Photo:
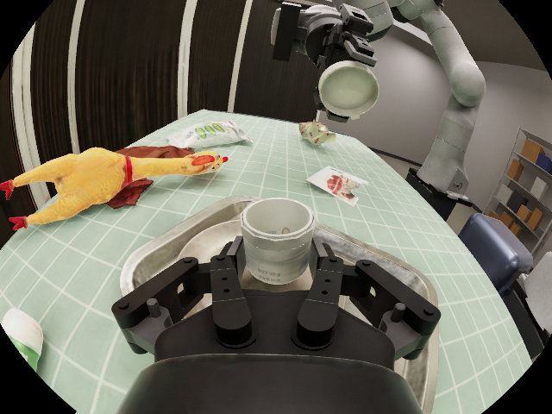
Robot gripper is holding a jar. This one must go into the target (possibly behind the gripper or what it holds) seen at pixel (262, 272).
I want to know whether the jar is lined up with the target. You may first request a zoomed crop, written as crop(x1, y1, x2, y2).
crop(170, 114, 470, 414)
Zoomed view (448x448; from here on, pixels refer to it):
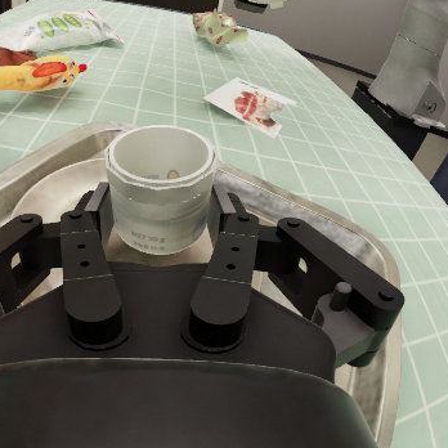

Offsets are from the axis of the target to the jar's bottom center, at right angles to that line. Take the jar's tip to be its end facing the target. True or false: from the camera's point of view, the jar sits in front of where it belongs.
False

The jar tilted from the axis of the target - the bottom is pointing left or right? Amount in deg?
Right, 10 deg

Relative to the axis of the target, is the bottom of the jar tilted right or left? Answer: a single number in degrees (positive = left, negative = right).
-10

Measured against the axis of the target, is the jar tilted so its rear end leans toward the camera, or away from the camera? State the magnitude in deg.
0 deg
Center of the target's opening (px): [138, 236]
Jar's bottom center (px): [160, 222]
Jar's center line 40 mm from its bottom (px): [161, 161]
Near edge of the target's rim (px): [104, 358]
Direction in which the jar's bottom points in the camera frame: [0.00, 0.86, 0.52]
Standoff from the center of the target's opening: 5.5 mm
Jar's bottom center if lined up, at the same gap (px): [139, 230]
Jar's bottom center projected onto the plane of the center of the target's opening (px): [158, 229]
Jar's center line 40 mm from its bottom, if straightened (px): [176, 163]
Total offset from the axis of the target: 12.7 mm
